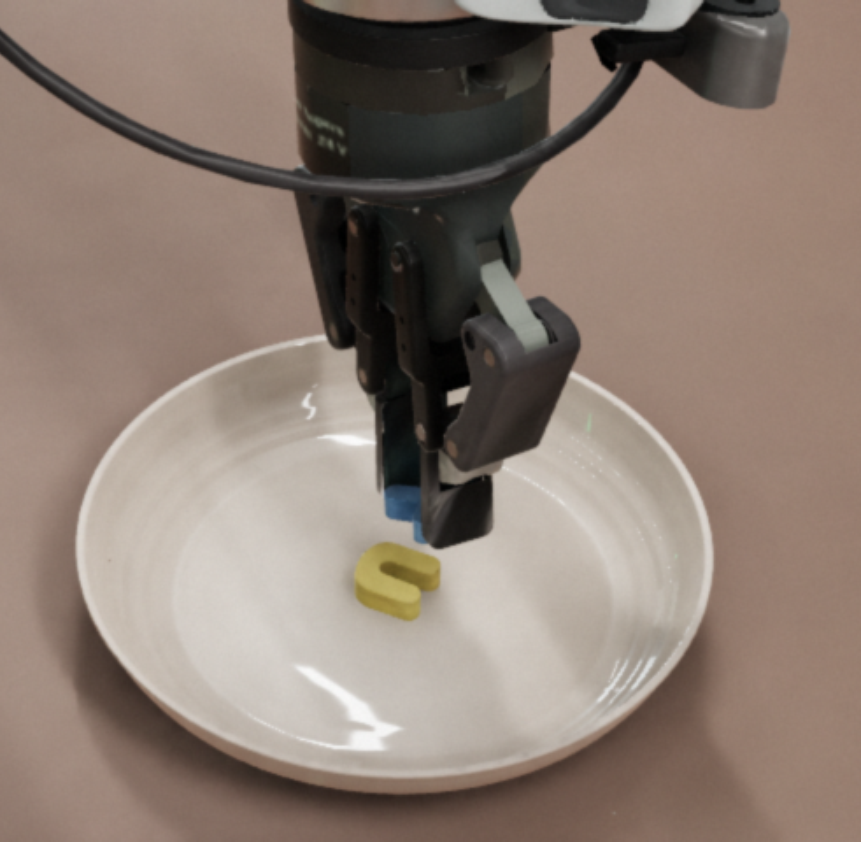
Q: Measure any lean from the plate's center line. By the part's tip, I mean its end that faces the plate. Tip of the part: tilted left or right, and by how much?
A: Right by 4°

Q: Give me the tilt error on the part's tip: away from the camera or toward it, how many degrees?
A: Toward the camera, 9°

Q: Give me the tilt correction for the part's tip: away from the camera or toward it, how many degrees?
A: Away from the camera, 9°

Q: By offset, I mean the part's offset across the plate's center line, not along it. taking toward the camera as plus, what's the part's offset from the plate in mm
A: -3.1 mm

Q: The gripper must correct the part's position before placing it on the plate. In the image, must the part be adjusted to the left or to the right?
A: To the left
